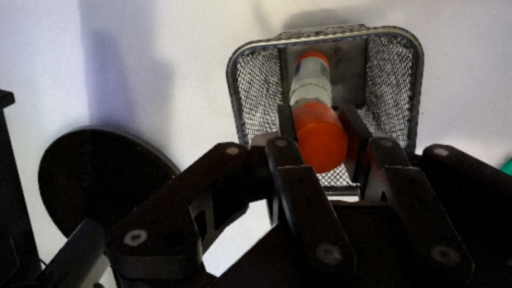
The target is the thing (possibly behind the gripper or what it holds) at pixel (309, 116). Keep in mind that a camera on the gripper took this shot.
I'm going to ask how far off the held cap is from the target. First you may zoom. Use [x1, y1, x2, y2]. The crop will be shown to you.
[280, 50, 380, 150]
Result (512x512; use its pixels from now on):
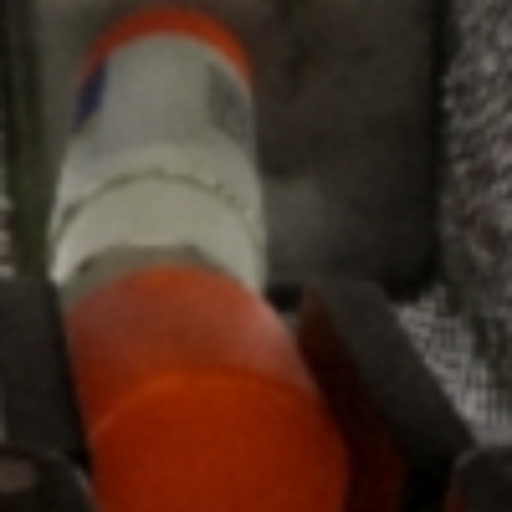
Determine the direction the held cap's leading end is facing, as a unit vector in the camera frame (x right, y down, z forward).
[0.01, -0.46, 0.89]
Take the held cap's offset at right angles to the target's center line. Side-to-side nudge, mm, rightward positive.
-2 mm
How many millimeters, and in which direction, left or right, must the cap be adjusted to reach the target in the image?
2 mm, left
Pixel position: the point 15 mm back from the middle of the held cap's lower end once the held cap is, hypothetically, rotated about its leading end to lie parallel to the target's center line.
(159, 463)
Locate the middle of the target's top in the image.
(150, 339)
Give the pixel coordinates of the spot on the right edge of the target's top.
(259, 343)
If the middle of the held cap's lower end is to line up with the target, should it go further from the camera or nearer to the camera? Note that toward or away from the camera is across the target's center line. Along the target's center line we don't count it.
Further
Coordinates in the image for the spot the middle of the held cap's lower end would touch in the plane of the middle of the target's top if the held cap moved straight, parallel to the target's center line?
(165, 319)
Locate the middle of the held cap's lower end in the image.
(162, 393)
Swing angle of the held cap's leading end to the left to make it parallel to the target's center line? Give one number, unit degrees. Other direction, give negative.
-9
